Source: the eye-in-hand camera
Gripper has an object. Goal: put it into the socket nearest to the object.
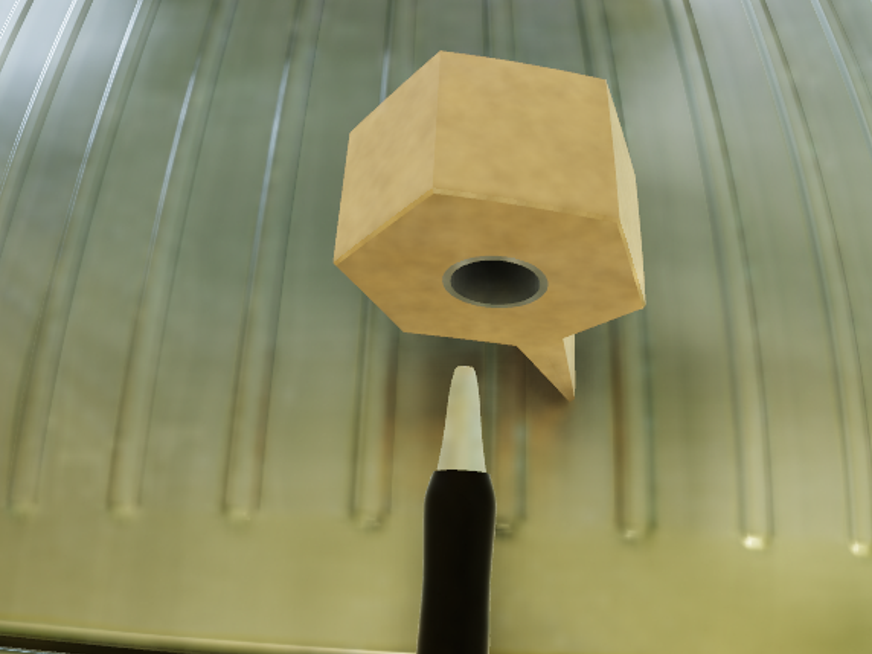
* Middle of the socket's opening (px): (495, 283)
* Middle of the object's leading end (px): (464, 367)
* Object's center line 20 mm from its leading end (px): (460, 499)
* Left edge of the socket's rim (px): (450, 281)
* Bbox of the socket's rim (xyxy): [450, 260, 540, 304]
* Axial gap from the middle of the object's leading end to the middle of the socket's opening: 15.2 mm
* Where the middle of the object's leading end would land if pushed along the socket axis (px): (468, 281)
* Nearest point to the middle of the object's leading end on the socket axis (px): (492, 370)

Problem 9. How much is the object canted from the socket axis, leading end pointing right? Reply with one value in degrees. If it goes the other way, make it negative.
-0.9

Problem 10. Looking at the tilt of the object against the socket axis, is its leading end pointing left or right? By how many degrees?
0.9° left

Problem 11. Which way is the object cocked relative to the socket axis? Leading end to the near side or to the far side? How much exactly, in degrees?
8.9° to the near side

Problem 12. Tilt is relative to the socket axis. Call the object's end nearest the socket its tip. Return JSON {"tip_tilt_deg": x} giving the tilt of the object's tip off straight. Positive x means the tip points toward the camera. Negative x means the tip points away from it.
{"tip_tilt_deg": 8.9}
